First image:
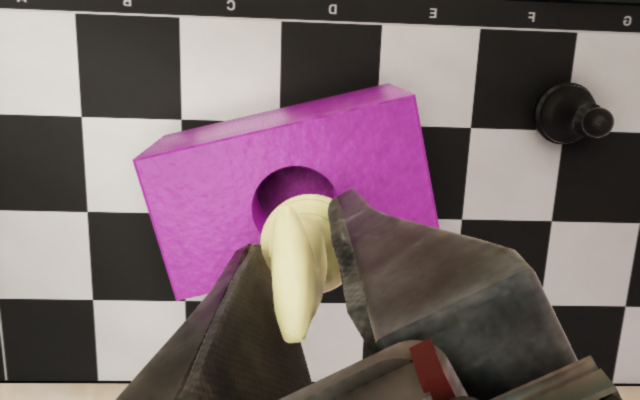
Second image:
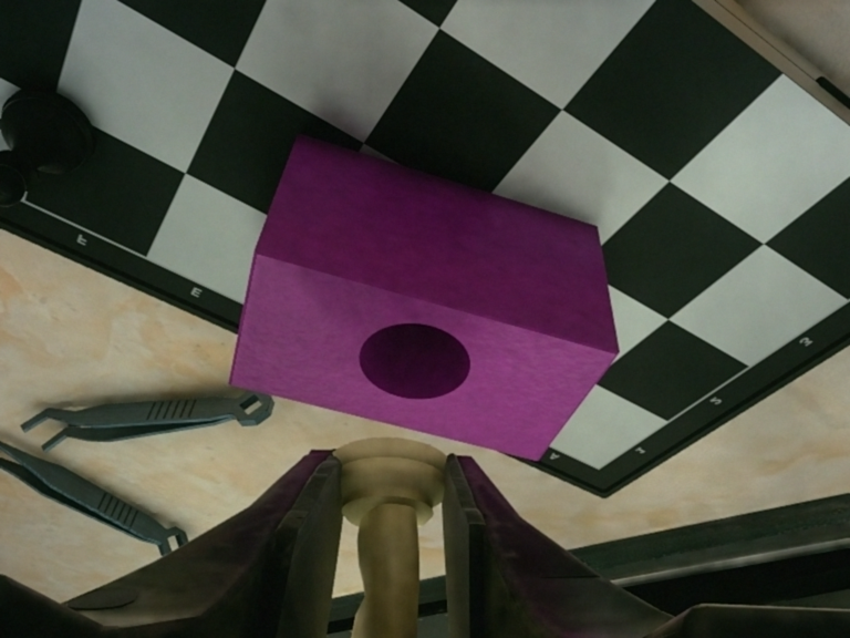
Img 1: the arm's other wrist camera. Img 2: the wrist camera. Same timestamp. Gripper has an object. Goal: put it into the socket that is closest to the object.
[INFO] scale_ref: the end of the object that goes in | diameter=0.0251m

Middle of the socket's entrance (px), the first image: (295,209)
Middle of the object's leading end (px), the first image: (311,242)
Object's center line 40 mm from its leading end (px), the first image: (288,282)
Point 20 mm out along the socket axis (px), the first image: (296,229)
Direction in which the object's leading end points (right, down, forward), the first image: [0.10, -0.12, 0.99]
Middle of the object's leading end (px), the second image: (389,462)
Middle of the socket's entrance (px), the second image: (414,363)
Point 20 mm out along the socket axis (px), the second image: (407,431)
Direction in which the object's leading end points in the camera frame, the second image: [0.01, -0.82, 0.57]
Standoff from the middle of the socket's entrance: 30 mm
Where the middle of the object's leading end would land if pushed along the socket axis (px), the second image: (402,355)
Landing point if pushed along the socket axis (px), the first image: (308,211)
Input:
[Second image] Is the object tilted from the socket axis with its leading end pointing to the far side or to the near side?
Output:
Near side
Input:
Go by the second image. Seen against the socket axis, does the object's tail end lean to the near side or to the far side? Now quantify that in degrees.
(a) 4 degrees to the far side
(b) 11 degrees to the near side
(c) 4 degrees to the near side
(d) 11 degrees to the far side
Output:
d
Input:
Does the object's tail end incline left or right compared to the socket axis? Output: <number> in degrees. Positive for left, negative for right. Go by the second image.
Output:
-4
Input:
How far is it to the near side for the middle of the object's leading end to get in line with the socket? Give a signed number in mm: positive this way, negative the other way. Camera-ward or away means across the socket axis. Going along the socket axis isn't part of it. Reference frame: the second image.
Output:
-2
